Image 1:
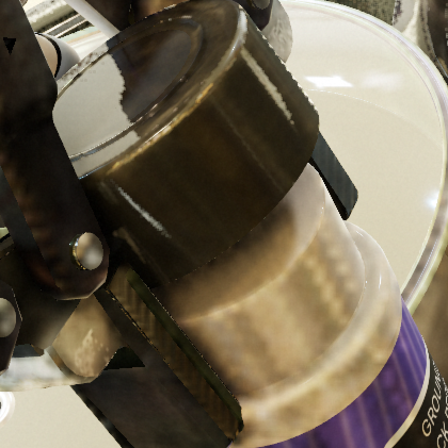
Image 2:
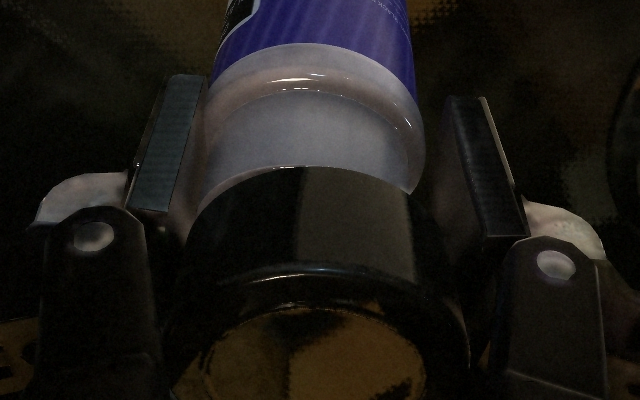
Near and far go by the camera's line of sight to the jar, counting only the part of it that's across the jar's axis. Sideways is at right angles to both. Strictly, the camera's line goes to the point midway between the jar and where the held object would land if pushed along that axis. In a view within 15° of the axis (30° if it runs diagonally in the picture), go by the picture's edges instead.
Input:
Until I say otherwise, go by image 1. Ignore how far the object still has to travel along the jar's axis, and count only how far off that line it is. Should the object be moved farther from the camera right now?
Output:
No
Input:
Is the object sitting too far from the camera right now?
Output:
Yes
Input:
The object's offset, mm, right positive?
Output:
1.6 mm
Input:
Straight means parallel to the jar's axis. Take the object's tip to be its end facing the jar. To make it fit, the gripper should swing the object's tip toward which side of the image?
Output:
Left
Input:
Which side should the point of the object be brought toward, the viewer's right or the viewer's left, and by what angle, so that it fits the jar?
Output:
The viewer's left, 8°
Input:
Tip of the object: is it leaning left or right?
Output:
Right.
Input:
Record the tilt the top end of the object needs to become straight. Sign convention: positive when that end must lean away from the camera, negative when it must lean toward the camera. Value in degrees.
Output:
-9°
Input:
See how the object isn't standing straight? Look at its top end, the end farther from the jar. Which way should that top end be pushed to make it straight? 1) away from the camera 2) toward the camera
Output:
2
